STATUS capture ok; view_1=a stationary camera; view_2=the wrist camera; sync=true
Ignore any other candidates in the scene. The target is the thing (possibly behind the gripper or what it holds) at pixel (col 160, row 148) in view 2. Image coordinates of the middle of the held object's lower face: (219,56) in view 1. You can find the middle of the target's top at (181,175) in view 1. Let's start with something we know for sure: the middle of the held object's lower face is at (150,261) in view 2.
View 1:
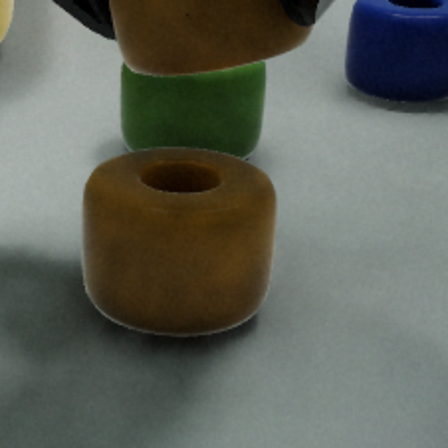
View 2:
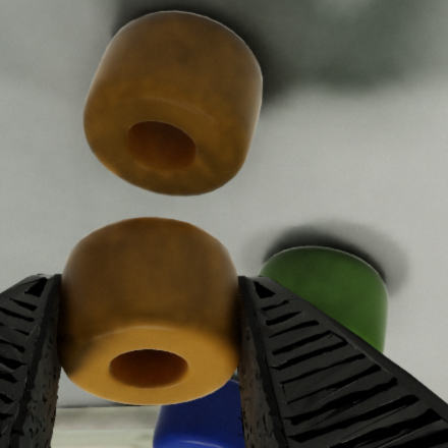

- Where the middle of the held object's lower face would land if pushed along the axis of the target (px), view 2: (169,196)
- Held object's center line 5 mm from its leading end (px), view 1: (213,20)

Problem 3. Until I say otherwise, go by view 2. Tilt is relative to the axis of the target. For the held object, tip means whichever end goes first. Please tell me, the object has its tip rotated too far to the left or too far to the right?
Too far to the left.
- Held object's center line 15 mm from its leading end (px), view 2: (149,345)

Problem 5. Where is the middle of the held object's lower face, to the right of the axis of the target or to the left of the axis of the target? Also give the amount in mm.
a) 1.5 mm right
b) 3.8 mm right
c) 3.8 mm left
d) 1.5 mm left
b
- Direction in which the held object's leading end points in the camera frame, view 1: [0.17, 0.89, 0.43]
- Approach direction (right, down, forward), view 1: [-0.03, 0.84, 0.55]
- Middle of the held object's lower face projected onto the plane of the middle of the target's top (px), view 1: (213,148)
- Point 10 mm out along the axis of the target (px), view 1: (184,105)

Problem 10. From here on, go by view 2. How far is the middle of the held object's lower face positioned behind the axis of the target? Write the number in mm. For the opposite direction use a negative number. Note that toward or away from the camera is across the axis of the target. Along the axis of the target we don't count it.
11.6

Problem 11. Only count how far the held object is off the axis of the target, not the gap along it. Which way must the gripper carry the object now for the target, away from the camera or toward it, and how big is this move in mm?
Toward the camera, 11.6 mm.
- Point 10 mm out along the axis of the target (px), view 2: (144,196)
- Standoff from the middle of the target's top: 13.6 mm
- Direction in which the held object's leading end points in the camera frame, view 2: [0.01, -0.77, 0.64]
